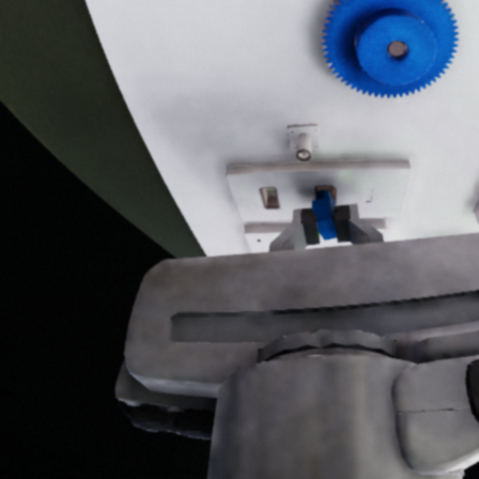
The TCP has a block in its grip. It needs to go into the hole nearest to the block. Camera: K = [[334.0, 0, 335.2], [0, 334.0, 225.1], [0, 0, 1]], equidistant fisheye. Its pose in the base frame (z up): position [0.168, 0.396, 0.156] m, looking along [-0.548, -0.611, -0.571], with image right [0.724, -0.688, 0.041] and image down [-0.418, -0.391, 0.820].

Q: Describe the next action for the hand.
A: Turn the block 19.3° clockwise, as seen from its tail end. Then slide it straight in.

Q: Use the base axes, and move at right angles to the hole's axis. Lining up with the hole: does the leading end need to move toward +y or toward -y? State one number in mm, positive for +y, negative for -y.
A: 0.4

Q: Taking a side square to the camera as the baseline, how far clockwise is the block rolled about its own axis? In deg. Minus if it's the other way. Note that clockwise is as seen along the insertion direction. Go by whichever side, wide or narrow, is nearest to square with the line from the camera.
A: -18.7

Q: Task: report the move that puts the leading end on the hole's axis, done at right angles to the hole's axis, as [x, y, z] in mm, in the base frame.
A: [0.4, 0.4, 0.0]

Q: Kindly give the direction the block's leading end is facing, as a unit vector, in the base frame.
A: [-0.02, 0.01, -1.00]

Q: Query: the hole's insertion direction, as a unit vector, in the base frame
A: [0.00, 0.00, -1.00]

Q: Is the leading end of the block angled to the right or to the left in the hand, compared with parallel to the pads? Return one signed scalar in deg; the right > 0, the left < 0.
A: -0.3

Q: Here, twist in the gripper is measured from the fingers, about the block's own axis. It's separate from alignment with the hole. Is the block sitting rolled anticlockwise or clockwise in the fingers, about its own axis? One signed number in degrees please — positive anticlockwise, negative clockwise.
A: 15.1

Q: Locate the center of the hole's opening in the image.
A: (326, 196)

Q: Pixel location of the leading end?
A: (326, 197)

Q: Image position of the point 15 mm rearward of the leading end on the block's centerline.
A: (327, 216)

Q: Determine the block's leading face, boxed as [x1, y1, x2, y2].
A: [316, 189, 334, 206]

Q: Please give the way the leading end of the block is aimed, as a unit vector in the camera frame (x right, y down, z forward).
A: [-0.06, -0.82, 0.57]

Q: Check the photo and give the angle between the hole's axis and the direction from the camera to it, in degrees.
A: 50.1

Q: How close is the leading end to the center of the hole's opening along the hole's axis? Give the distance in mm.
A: 0.5 mm

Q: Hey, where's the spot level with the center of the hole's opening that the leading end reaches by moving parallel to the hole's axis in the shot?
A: (326, 197)

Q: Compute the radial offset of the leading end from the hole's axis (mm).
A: 0.6

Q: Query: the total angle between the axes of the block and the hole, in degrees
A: 1.2
